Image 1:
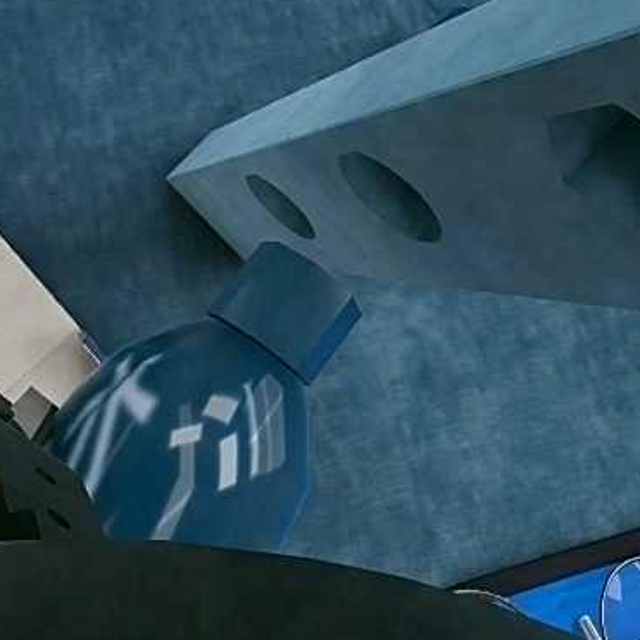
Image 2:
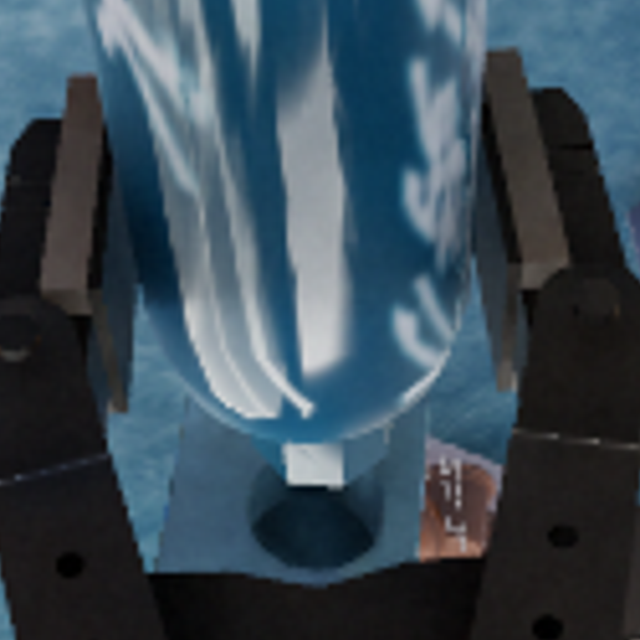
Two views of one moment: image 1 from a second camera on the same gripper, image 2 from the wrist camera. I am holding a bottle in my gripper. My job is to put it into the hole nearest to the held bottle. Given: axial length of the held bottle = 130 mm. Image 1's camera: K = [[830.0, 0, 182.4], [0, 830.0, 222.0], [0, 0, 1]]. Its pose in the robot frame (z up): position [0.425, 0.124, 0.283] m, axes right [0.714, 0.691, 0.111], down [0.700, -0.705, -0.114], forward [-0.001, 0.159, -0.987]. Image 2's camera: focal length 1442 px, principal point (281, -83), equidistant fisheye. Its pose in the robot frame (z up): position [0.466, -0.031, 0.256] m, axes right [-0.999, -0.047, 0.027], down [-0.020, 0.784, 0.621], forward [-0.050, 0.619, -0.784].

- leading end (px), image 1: (311, 277)
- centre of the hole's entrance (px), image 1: (388, 197)
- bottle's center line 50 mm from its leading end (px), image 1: (135, 514)
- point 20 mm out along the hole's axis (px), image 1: (312, 279)
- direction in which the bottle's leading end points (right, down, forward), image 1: [0.61, -0.77, 0.17]
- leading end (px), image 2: (322, 427)
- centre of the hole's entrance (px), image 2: (317, 506)
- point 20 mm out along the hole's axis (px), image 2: (326, 443)
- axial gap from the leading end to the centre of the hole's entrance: 19 mm
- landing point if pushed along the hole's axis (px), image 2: (314, 488)
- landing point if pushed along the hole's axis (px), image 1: (382, 201)
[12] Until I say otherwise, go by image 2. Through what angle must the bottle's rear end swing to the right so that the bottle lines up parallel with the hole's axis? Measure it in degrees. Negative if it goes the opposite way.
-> 6
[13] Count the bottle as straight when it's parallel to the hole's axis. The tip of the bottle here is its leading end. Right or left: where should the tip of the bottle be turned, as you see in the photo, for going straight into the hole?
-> left
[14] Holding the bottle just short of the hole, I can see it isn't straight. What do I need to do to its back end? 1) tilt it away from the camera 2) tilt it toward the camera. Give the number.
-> 1
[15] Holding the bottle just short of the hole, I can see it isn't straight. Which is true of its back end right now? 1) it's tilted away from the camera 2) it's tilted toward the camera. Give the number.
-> 2
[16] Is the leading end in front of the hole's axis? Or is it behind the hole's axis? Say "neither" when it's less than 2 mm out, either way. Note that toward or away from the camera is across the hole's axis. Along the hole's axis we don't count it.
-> behind
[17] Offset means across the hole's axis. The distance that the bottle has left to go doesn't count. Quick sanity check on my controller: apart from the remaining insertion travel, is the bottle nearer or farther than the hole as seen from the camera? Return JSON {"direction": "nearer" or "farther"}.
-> {"direction": "farther"}
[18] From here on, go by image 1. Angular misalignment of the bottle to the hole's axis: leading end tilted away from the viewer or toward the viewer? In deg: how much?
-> 0°
